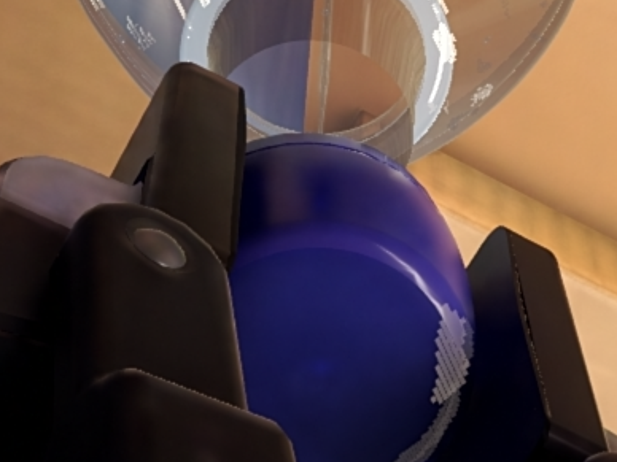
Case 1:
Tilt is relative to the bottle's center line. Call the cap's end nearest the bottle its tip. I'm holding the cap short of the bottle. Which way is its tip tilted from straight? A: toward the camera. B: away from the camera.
B
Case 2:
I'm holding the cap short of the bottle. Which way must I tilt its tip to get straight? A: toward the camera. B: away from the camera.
A
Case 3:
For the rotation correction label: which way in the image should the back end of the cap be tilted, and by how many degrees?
Left, 5°
